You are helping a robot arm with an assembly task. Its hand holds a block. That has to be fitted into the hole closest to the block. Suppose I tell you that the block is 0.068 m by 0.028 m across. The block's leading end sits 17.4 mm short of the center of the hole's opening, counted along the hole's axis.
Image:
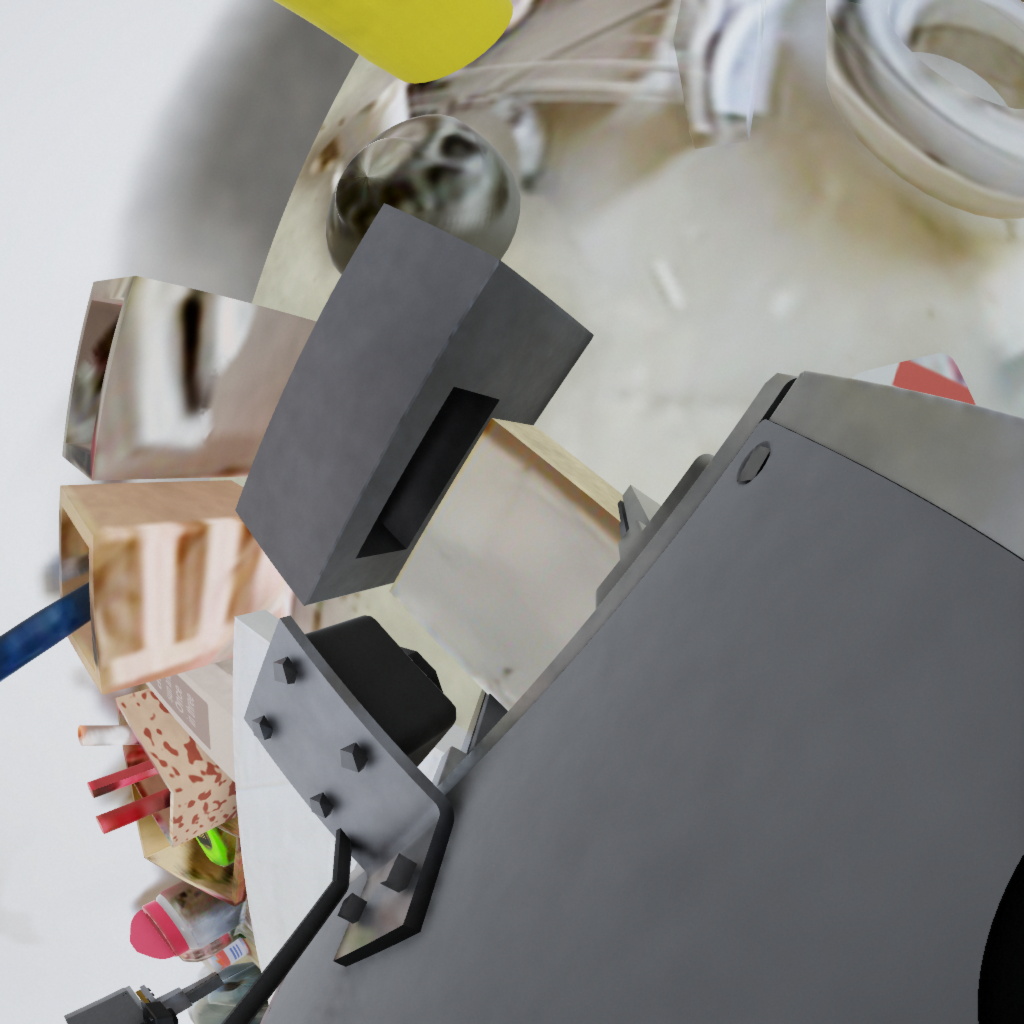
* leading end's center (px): (460, 508)
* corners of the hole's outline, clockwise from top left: (453, 386), (500, 399), (406, 549), (355, 558)
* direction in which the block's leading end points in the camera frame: [-0.71, -0.62, 0.33]
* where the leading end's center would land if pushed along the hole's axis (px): (426, 477)
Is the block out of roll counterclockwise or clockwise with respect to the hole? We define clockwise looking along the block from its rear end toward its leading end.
counterclockwise
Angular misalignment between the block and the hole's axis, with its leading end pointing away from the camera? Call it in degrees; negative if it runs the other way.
1
